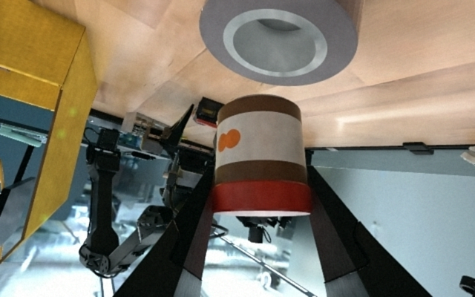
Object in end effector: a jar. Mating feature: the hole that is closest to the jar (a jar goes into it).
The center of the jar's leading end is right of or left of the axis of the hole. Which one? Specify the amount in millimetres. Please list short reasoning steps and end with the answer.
Leading end at (258, 114), hole at (272, 49)
Gap along the axis ≈ 39.3 mm
Pushed straight in, it lands at (273, 50)
Its miss has a component of 0.6 px right
Scale that way ≈ 1.76 px/mm
Offset = 0.6 / 1.76 = 0.3 mm
So: 0.3 mm right

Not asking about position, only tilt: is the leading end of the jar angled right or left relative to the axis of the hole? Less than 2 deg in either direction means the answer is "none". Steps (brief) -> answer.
Leading end at (258, 114)
50 mm back along its center line: (261, 209)
If it were straight, that would be at (237, 206)
The difference has a component of 23.0 px right
At about 2.06 px/mm, that's 23.0 / 2.06 = 11.2 mm
Its back end leans asin(11.2 / 50) = 13° that way, so its leading end points left
So: left

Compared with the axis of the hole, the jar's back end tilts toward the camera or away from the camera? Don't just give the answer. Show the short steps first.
If it were straight, the jar would be seen about 71° from end-on
It's seen about 62° from end-on
Its back end leans 71 - 62 = 9° toward the camera, so its leading end points away from the camera
So: toward

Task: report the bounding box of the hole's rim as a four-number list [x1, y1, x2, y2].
[233, 18, 315, 72]

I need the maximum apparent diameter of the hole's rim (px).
84

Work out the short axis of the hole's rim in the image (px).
52

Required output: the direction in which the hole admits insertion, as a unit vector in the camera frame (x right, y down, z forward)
[0.23, -0.96, 0.16]

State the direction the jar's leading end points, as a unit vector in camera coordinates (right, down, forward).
[0.01, -0.94, 0.33]
